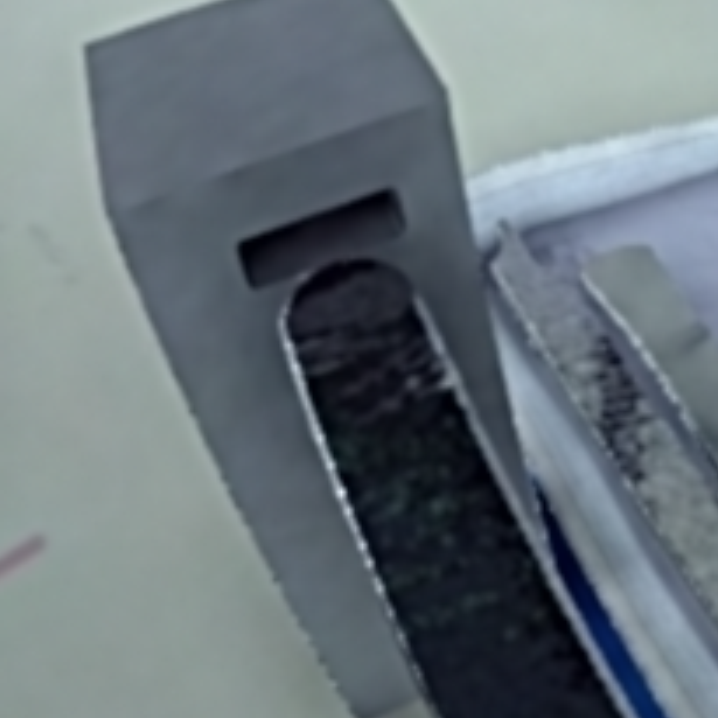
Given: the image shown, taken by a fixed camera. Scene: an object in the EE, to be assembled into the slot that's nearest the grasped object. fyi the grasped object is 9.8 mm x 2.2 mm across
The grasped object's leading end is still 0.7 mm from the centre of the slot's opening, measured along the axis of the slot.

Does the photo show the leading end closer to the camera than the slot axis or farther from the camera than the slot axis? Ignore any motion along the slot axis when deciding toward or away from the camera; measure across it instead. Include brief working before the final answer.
Leading end at [332, 272], slot at [322, 238]
Gap along the axis ≈ 0.7 mm
Pushed straight in, it lands at [329, 266]
Its miss has a component of 28.1 px farther from the camera
Scale that way ≈ 11.69 px/mm
Offset = 28.1 / 11.69 = 2.4 mm
Final answer: farther

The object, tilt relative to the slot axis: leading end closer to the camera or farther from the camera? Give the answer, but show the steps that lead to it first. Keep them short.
Leading end at [332, 272]
30 mm back along its center line: [484, 623]
If it were straight, that would be at [489, 600]
The difference has a component of 19.7 px farther from the camera
At about 10.97 px/mm, that's 19.7 / 10.97 = 1.8 mm
Its tail end leans asin(1.8 / 30) = 3° that way, so its leading end points closer to the camera
Final answer: closer

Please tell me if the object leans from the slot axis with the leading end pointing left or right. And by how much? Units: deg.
right, 2°
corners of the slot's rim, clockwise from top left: [232, 243], [397, 183], [409, 234], [250, 293]
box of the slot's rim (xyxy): [232, 183, 409, 293]
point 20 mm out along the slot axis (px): [411, 435]
